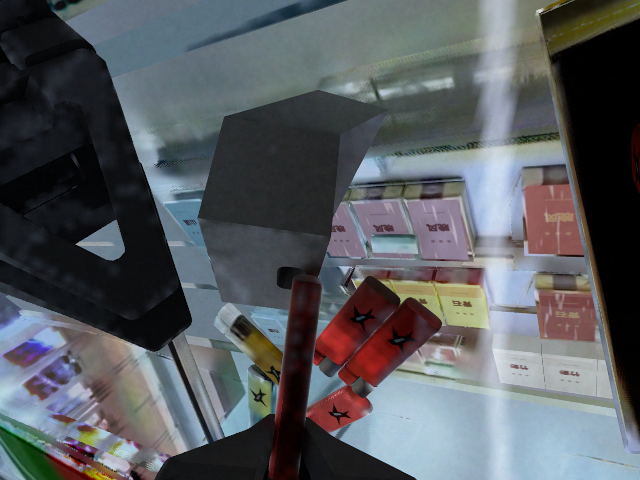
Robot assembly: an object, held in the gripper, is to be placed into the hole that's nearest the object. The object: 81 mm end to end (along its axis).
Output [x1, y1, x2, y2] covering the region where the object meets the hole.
[90, 110, 460, 480]
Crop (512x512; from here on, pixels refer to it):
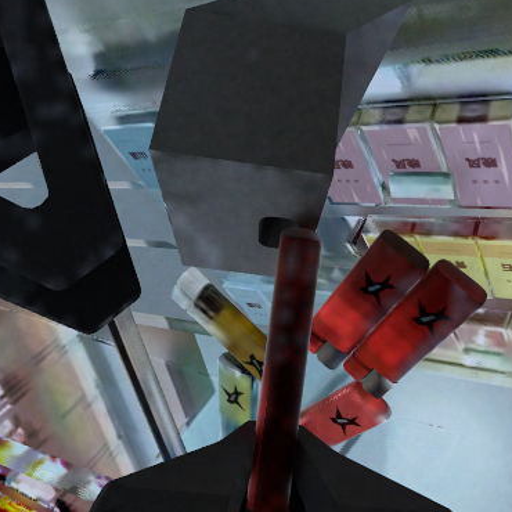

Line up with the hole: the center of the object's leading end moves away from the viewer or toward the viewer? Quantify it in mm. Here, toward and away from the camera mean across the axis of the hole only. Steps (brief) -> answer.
Leading end at (301, 232), hole at (277, 233)
Gap along the axis ≈ 5.1 mm
Pushed straight in, it lands at (303, 213)
Its miss has a component of 23.3 px toward the viewer
Scale that way ≈ 1.42 px/mm
Offset = 23.3 / 1.42 = 16.4 mm
=> Away, 16.4 mm

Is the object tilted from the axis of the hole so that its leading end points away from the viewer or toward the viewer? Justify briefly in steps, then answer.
If it were straight, the object would be seen about 68° from end-on
It's seen about 96° from end-on
Its back end leans 96 - 68 = 28° away from the viewer, so its leading end points toward the viewer
=> Toward

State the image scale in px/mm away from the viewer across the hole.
1.3
